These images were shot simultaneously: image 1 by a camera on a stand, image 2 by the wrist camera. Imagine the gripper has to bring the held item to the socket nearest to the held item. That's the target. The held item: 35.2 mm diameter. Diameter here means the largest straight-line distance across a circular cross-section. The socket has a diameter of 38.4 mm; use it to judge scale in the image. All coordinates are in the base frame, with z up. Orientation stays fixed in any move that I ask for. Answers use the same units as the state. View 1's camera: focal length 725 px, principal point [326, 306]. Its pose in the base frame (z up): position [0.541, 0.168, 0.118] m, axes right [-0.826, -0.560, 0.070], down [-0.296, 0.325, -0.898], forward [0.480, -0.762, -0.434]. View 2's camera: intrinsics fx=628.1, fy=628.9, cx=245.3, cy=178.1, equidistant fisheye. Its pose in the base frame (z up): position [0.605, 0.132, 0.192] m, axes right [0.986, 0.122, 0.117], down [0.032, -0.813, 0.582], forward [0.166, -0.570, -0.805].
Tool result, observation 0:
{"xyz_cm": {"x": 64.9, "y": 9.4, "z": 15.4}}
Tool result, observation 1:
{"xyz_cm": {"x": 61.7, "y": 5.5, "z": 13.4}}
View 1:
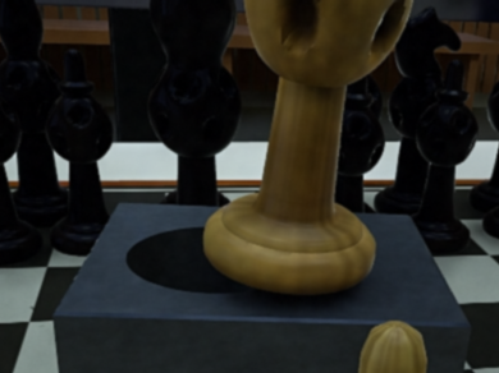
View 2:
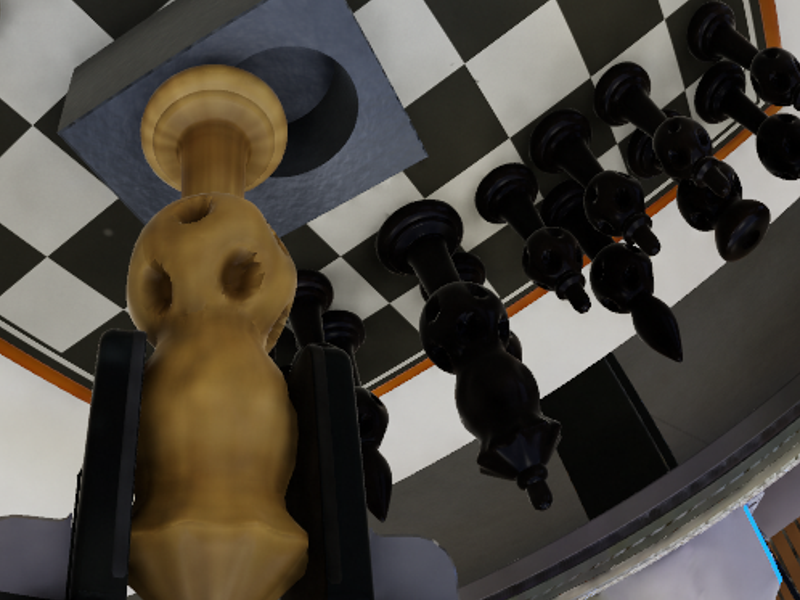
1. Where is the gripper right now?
{"x": 61.7, "y": 5.5, "z": 13.4}
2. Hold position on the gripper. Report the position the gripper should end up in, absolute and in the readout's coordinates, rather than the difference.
{"x": 61.7, "y": 5.5, "z": 13.4}
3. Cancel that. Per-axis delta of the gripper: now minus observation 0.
{"x": -3.2, "y": -3.9, "z": -2.0}
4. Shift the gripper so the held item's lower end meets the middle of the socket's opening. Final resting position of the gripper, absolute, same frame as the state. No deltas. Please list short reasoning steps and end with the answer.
Now at {"x": 61.7, "y": 5.5, "z": 13.4}
Move by {"x": 1.8, "y": 0.2, "z": -0.5}
x: 61.7 + 1.8 = 63.5
y: 5.5 + 0.2 = 5.7
z: 13.4 - 0.5 = 12.9
Final answer: {"x": 63.5, "y": 5.7, "z": 12.9}
